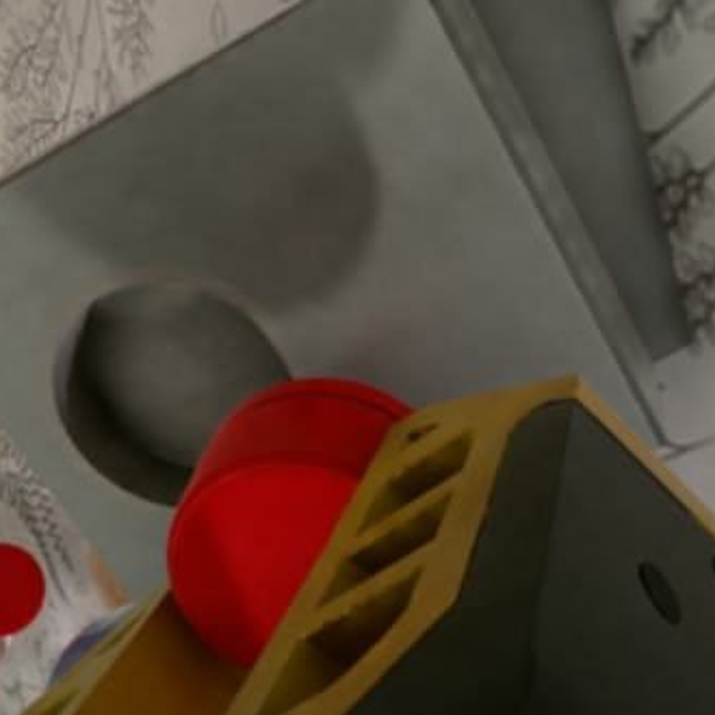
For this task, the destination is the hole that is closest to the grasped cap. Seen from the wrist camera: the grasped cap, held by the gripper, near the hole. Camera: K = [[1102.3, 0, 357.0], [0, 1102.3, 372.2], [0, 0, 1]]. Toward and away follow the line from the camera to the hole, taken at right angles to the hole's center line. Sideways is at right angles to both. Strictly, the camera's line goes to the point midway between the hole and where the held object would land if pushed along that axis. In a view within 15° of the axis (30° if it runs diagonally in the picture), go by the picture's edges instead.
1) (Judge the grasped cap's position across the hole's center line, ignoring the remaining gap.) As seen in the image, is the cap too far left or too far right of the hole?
Too far right
